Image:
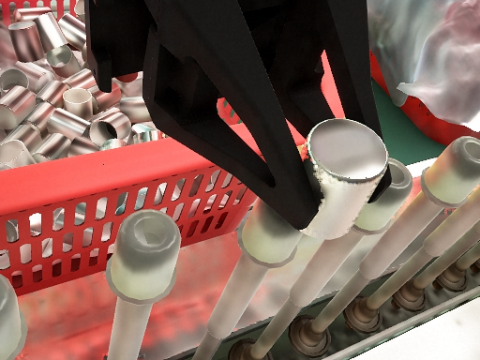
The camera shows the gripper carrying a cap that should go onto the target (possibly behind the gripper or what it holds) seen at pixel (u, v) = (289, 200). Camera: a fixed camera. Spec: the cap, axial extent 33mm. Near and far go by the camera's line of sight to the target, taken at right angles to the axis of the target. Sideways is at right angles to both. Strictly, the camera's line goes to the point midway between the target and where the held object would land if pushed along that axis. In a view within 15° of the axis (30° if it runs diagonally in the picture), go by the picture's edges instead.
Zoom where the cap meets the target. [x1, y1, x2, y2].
[230, 90, 430, 290]
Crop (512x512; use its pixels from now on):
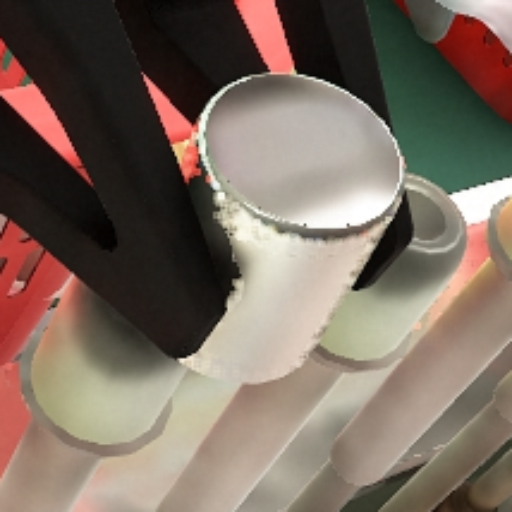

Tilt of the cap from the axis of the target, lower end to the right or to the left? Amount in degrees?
4° right

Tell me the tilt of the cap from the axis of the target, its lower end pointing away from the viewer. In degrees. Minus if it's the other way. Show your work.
If it were straight, the cap would be seen about 43° from end-on
It's seen about 38° from end-on
Its top leans 43 - 38 = 5° toward the viewer, so its lower end points away from the viewer
So: 5
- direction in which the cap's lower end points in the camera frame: [-0.15, 0.60, 0.79]
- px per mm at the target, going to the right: 7.3
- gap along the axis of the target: 4.0 mm
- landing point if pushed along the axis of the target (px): (219, 318)
